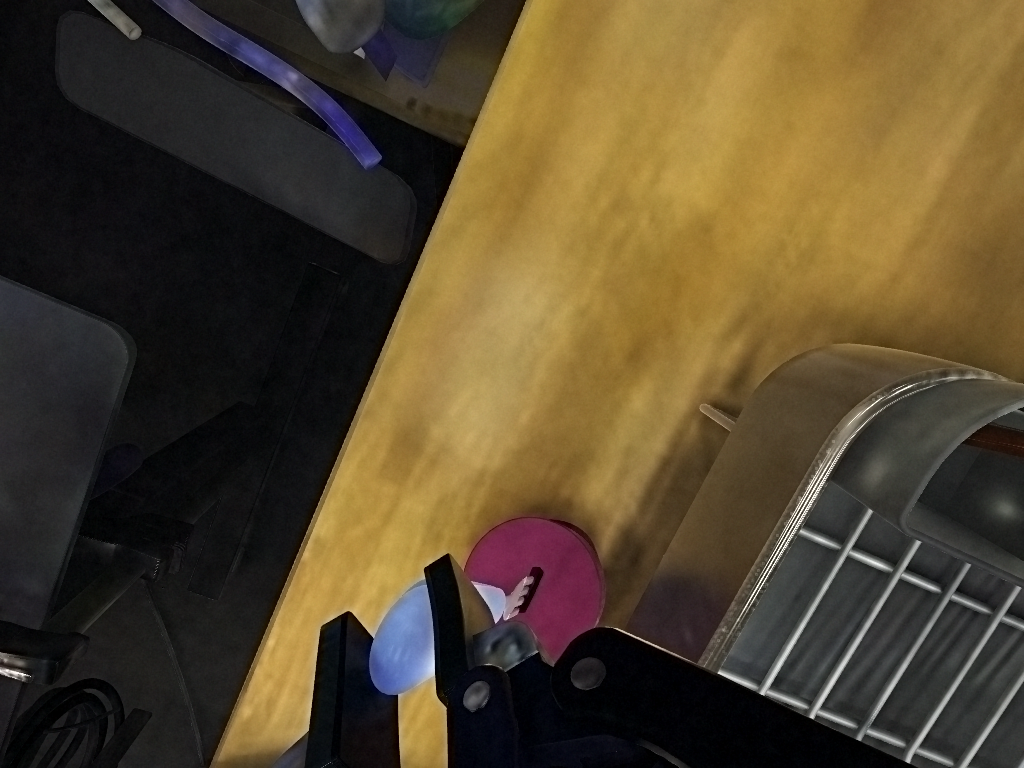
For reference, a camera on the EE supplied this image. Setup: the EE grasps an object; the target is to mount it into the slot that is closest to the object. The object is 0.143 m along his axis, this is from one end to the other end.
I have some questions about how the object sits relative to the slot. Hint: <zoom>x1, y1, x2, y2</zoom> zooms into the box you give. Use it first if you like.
<zoom>490, 540, 590, 640</zoom>
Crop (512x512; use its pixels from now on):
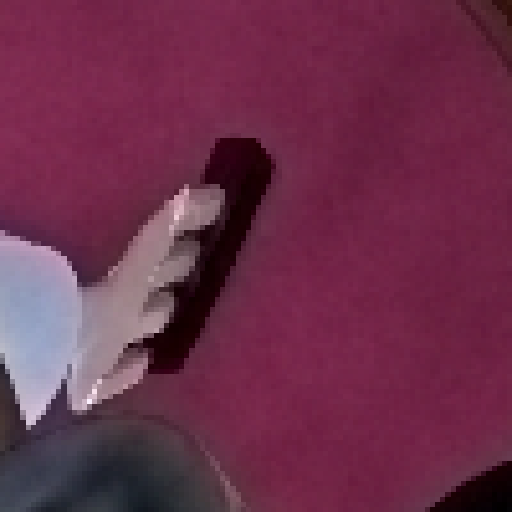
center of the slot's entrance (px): [200, 253]
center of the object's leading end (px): [175, 283]
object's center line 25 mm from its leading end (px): [112, 307]
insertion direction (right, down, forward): [0.21, 0.29, 0.93]
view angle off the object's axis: 12 degrees
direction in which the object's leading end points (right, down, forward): [0.22, 0.27, 0.94]
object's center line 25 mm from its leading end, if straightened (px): [114, 301]
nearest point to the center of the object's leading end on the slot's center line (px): [141, 268]
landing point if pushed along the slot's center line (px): [232, 266]
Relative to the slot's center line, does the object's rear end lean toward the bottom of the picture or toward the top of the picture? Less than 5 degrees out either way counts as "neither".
neither
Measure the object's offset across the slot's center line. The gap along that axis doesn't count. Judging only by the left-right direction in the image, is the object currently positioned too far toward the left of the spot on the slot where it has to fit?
No
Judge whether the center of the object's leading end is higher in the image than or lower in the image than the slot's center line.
lower
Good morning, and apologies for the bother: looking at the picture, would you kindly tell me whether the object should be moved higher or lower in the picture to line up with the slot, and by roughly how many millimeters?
Higher, by 1.1 mm
